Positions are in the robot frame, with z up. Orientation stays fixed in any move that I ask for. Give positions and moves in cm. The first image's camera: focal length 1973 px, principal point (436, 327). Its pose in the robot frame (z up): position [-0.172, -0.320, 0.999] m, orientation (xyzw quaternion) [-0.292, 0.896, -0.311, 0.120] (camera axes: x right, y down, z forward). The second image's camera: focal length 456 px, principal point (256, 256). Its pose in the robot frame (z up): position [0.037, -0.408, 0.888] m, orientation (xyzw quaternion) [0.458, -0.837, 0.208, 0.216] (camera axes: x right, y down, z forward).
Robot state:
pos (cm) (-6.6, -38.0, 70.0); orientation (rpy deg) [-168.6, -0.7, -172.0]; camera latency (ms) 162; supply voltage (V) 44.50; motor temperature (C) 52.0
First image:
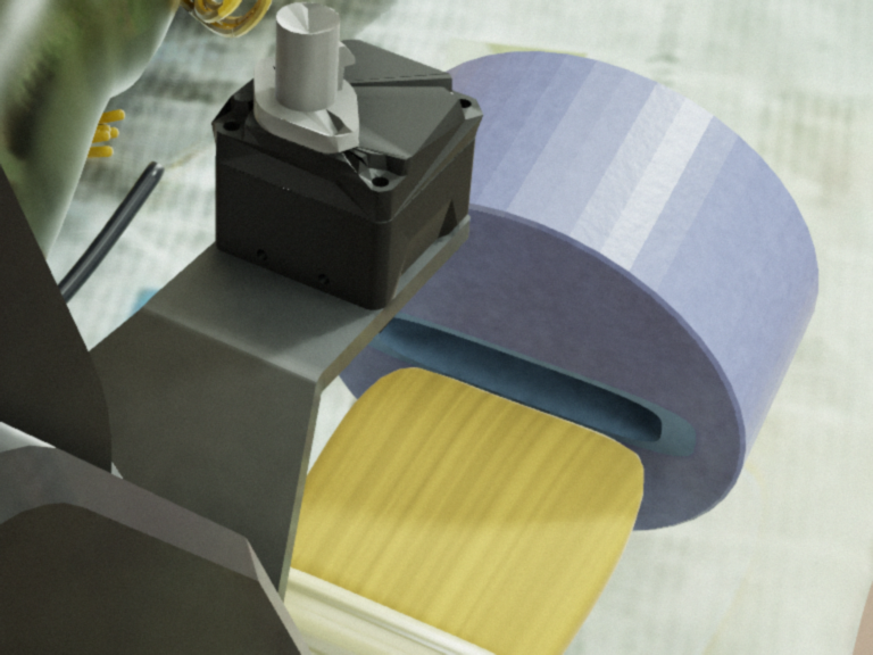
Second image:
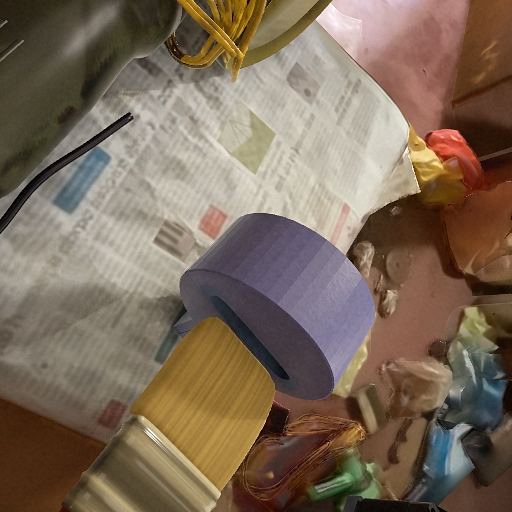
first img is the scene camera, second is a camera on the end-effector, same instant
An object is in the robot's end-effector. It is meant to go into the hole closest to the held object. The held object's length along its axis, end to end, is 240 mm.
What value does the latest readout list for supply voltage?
44.50 V
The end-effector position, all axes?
(-6.6, -38.0, 70.0)
